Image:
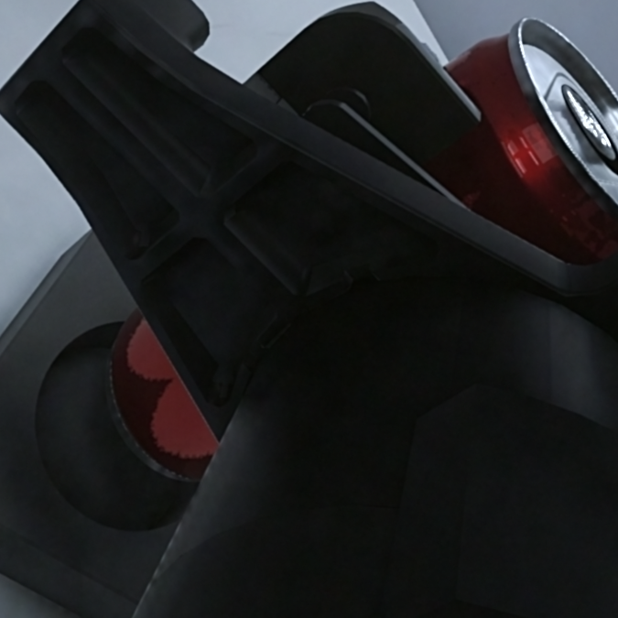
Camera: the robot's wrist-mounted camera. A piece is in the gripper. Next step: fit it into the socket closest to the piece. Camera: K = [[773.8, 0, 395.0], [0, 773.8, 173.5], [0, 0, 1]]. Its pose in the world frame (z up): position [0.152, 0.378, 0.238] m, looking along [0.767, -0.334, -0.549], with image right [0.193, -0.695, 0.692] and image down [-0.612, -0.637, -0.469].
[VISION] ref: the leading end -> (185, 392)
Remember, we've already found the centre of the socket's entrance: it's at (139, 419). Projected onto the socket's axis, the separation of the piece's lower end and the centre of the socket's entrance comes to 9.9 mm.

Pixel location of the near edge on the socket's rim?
(46, 473)
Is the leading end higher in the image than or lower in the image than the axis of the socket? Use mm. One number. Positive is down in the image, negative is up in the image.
-0.3
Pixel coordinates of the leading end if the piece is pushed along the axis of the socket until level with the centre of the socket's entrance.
(167, 402)
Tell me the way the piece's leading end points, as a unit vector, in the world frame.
[-0.08, 0.01, -1.00]
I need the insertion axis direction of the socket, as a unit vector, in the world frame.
[0.00, 0.00, -1.00]
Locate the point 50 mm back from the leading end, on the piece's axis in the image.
(294, 321)
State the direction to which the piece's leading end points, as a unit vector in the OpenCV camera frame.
[-0.71, 0.51, 0.48]
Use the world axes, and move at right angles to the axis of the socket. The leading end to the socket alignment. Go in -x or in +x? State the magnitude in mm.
-x, 9.4 mm
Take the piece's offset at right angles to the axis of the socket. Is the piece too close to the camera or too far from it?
Too far
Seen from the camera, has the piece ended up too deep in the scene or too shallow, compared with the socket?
Too deep
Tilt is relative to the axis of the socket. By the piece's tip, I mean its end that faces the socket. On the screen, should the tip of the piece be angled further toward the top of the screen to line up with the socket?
Yes
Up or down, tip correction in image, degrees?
Up 2°
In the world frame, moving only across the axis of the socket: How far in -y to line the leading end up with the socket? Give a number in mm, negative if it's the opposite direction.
-5.3
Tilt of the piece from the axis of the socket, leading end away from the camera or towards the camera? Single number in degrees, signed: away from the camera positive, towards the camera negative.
-4
